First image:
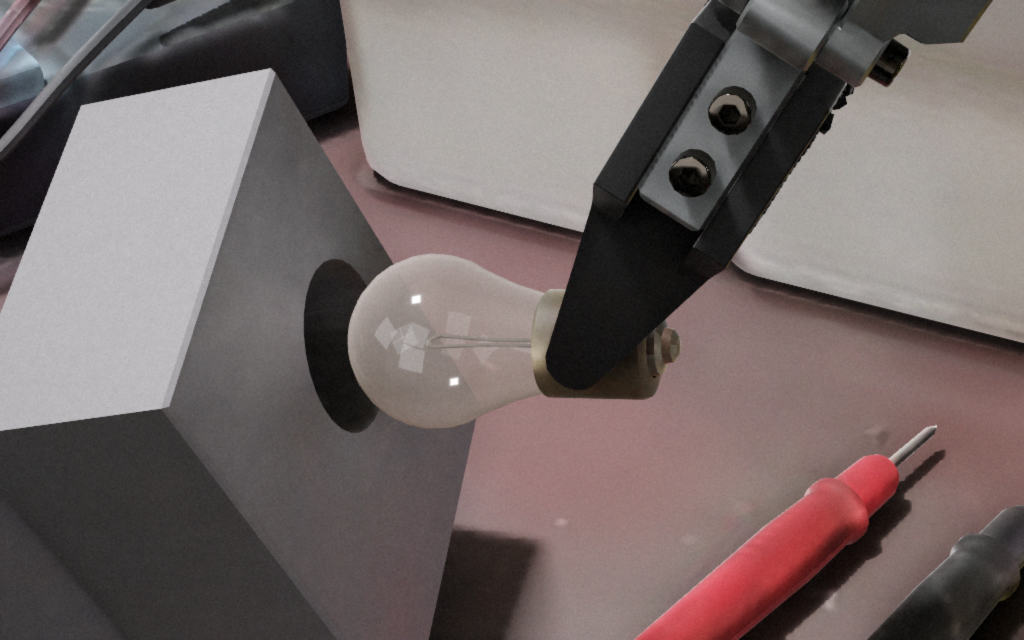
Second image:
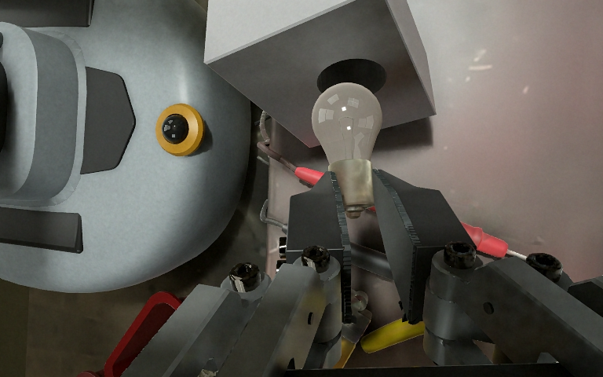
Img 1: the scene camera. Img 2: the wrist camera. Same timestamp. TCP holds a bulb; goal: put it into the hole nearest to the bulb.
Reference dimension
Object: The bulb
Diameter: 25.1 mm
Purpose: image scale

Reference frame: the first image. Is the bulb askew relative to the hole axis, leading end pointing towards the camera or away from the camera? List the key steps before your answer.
If it were straight, the bulb would be seen about 64° from end-on
It's seen about 68° from end-on
Its back end leans 68 - 64 = 4° away from the camera, so its leading end points towards the camera
So: Towards
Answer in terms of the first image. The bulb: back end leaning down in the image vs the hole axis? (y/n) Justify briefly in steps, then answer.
Leading end at [353, 339]
30 mm back along its center line: [551, 343]
If it were straight, that would be at [543, 312]
The difference has a component of 32.0 px down in the image
At about 7.09 px/mm, that's 32.0 / 7.09 = 4.5 mm
Its back end leans asin(4.5 / 30) = 9° that way, so its leading end points up in the image
So: Yes
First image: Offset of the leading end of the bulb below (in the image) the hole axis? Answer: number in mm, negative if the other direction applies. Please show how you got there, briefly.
Leading end at [353, 339], hole at [345, 345]
Gap along the axis ≈ 3.1 mm
Pushed straight in, it lands at [334, 342]
Its miss has a component of 4.6 px up in the image
Scale that way ≈ 6.83 px/mm
Offset = 4.6 / 6.83 = 0.7 mm
So: -0.7
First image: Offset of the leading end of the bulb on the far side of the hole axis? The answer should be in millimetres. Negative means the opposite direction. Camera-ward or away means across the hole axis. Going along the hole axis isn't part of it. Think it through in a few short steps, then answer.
The first image: leading end at [353, 339], hole at [345, 345]
The second image: leading end at [344, 86], hole at [351, 81]
Let g be the gap along the axis, d the offset away from the first image's camera, and s the offset downward in the first image
s ≈ -0.7 mm
In the first image it looks 1.3 mm out along the axis: 0.89 g + 0.45 d = 1.3
In the second image it looks -2.8 mm across the axis (right is positive): 0.89 d - 0.46 s = -2.8
Solving: g = 3.2 mm, d = -3.5 mm
So: -3.5
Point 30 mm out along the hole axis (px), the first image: [532, 318]
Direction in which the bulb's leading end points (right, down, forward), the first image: [-0.95, -0.01, 0.31]
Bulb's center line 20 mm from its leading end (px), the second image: [347, 138]
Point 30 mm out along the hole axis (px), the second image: [357, 154]
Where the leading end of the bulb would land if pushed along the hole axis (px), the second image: [343, 78]
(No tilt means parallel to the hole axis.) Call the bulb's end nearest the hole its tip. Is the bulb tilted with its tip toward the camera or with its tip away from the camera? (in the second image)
It's tilted 10° with its tip toward the camera.
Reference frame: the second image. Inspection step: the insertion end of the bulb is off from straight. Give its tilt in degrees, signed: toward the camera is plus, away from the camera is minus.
10°
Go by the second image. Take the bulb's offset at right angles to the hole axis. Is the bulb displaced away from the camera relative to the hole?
No
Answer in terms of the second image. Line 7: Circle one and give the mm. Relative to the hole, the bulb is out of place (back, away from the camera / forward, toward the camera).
Forward, toward the camera, 2.2 mm
